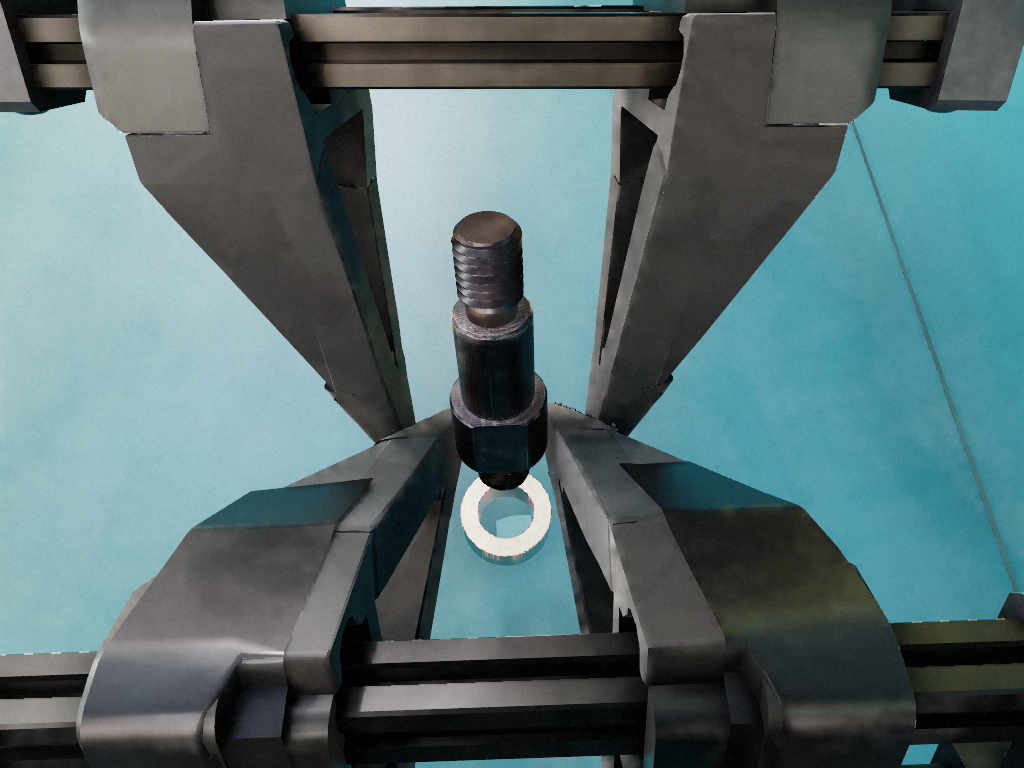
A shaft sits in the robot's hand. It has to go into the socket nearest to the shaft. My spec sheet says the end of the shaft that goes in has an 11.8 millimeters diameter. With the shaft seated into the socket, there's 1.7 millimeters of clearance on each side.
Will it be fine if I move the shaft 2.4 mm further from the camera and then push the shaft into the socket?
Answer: No. Tilt the shaft's top 16° nearer to the camera, pivoting on its leading end. Then make that move, and guide it straight in.
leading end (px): (503, 472)
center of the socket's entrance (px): (506, 510)
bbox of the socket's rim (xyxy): [477, 484, 533, 538]
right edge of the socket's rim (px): (534, 509)
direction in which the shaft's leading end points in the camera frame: [0.04, 0.70, 0.72]
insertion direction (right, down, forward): [0.01, 0.48, 0.88]
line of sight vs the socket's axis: 19°
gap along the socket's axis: 34.3 mm
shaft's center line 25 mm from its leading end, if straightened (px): (500, 426)
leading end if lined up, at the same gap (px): (503, 463)
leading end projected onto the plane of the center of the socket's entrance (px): (505, 519)
